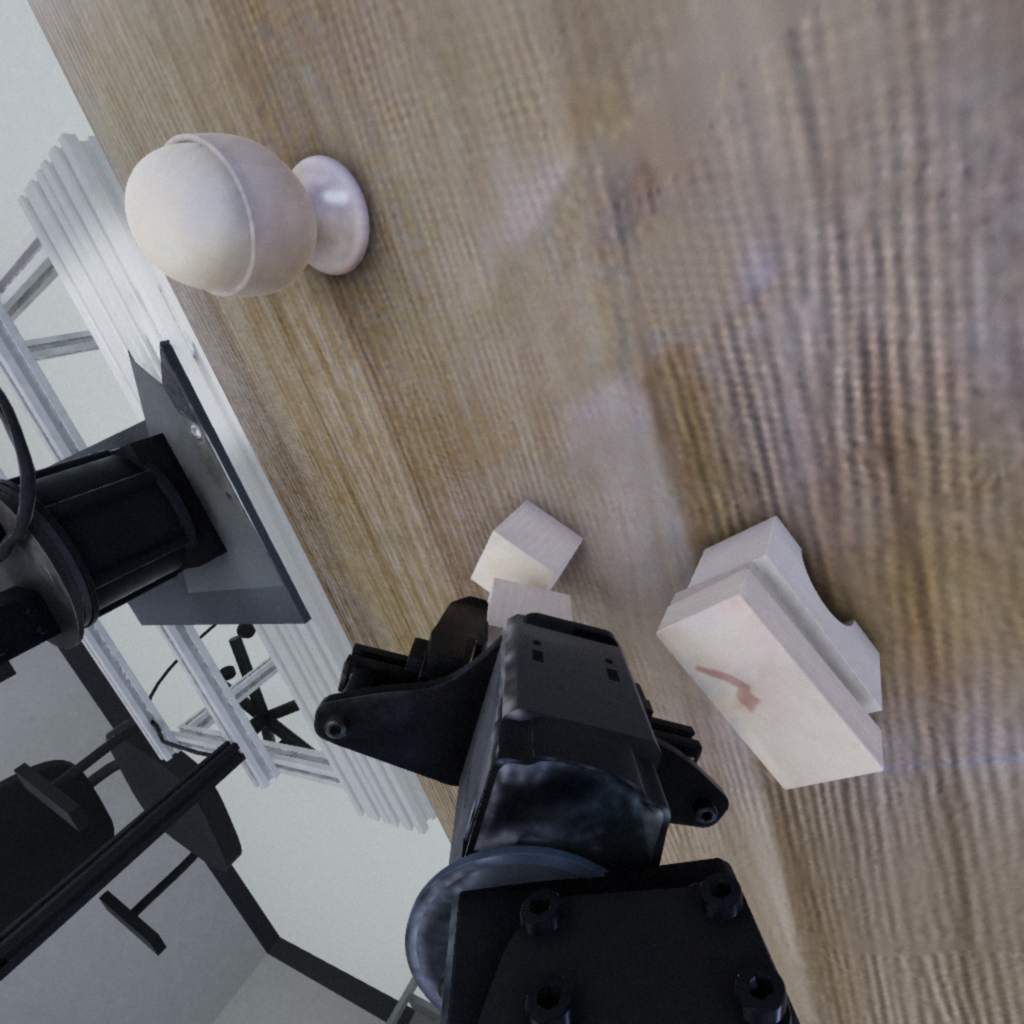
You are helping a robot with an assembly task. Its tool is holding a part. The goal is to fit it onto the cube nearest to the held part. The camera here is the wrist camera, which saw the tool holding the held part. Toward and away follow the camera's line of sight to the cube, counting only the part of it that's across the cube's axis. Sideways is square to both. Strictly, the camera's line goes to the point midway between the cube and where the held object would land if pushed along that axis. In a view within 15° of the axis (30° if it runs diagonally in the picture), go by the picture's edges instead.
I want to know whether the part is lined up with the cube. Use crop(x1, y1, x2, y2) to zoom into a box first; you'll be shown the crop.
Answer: crop(410, 460, 660, 710)
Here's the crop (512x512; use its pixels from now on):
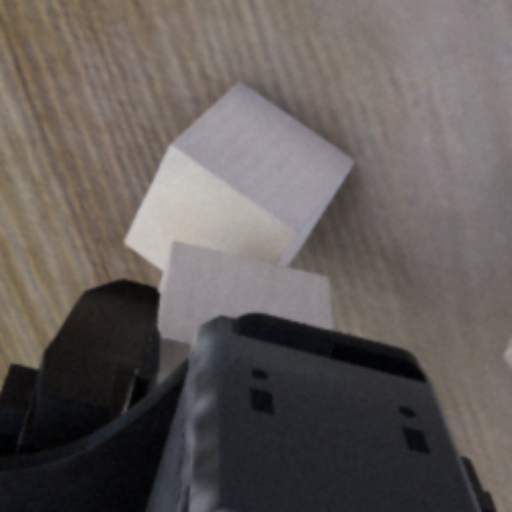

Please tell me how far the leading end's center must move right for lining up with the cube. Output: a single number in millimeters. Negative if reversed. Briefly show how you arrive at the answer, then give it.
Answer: Leading end at [231, 320], cube at [204, 239]
Gap along the axis ≈ 14.8 mm
Pushed straight on, it lands at [266, 276]
Its miss has a component of 71.2 px right
Scale that way ≈ 5.16 px/mm
Offset = 71.2 / 5.16 = 13.8 mm
Answer: -13.8

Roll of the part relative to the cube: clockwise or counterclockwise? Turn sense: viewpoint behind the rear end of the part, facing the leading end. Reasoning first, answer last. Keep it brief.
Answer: Across its leading end, its midline runs from [154, 302] to [307, 338]
Matched to the cube, that would run from [159, 290] to [302, 349]
So it's rolled about 11° counterclockwise
Answer: counterclockwise

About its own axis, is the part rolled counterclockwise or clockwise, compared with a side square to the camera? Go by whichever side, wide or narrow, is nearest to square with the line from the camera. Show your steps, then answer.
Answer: Across its leading end, its midline runs from [154, 302] to [307, 338]
Square to the camera, that would run from [152, 314] to [310, 326]
So it's rolled about 11° clockwise
Answer: clockwise

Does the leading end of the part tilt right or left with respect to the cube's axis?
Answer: left

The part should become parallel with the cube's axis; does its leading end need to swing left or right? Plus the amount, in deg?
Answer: right, 19 degrees

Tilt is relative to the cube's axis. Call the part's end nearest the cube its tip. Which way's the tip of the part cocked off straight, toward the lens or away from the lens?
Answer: Away

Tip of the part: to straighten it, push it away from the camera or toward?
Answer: Toward
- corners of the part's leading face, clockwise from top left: [172, 237], [330, 275], [286, 398], [137, 363]
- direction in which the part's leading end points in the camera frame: [0.06, -0.44, 0.90]
